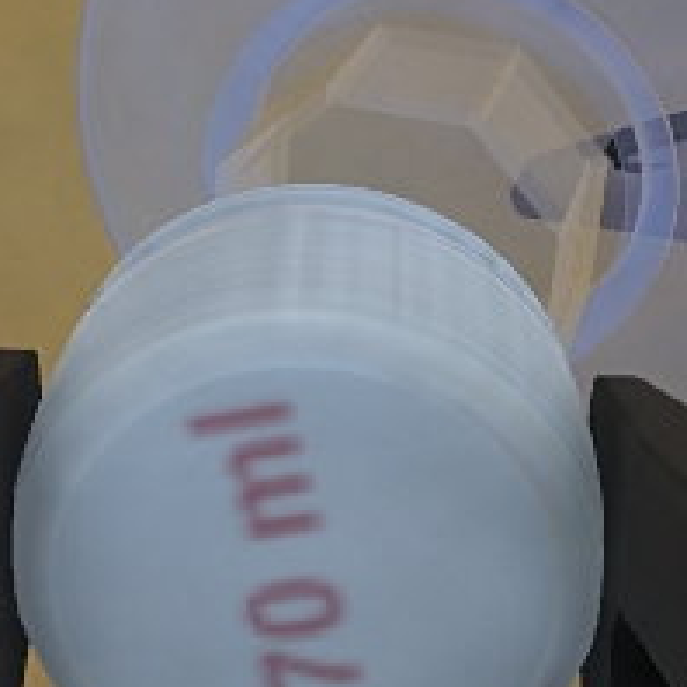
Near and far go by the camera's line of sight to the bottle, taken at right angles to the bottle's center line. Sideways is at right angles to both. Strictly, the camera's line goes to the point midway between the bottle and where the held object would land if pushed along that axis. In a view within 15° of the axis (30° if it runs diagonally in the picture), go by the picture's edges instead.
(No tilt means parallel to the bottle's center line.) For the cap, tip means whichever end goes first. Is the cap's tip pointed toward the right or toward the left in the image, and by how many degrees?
Toward the left, 12.7°
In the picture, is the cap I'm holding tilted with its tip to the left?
Yes
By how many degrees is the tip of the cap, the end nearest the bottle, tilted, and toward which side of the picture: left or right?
12.7° to the left
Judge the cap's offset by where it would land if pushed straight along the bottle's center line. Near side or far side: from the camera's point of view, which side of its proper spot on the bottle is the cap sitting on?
Far side
